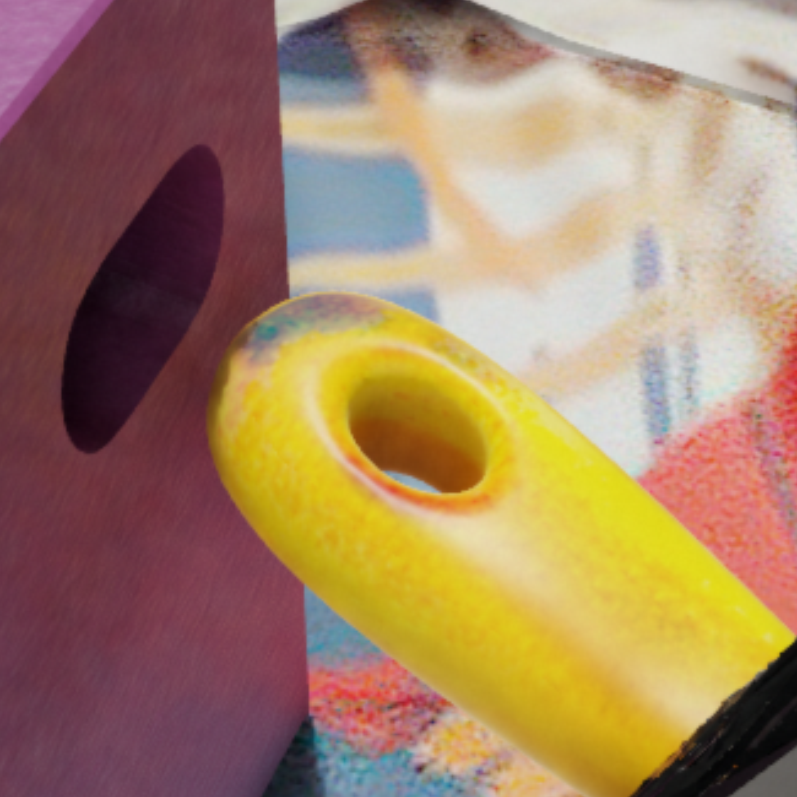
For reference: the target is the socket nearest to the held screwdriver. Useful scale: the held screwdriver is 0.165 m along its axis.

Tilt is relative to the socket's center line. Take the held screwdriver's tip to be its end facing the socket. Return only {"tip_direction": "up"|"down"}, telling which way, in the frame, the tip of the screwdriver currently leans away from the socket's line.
{"tip_direction": "up"}
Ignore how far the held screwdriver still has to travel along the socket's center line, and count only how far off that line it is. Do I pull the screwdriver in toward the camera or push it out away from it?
Pull it in toward the camera, 13.7 mm.
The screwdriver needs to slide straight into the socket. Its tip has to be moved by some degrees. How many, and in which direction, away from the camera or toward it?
7 degrees, toward the camera.
